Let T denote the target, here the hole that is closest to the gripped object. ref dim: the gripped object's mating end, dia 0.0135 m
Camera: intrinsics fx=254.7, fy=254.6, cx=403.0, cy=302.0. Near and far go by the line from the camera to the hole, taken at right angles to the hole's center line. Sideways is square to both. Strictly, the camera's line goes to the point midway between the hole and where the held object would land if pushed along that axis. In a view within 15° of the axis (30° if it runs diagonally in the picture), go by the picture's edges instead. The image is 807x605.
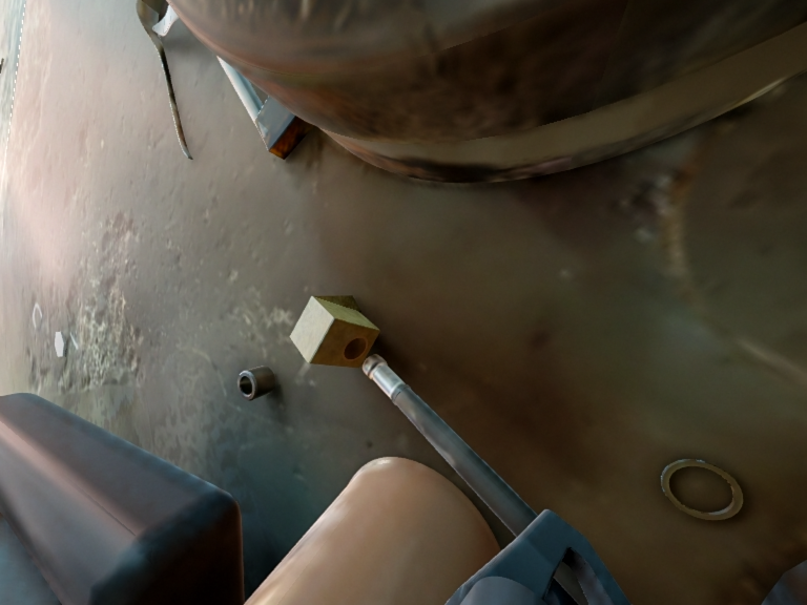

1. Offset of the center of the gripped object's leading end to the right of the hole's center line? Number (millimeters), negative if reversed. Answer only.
0.9

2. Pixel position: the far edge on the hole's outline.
[361, 354]

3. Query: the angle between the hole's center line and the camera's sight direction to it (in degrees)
49

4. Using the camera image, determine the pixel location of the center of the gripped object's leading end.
[370, 362]

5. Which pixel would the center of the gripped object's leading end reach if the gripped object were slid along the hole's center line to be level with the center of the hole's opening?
[361, 353]

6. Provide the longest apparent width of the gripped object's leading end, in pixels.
22

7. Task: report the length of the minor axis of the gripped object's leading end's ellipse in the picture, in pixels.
12

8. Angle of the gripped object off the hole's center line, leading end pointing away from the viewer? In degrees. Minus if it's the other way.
-1

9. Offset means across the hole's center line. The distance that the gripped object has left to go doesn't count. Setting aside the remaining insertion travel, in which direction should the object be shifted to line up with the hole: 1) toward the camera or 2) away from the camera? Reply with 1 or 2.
1

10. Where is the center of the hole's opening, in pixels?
[355, 348]

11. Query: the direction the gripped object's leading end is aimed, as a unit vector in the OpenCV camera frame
[-0.64, -0.44, 0.63]

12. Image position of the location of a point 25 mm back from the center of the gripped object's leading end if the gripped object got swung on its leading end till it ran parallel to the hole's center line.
[395, 388]
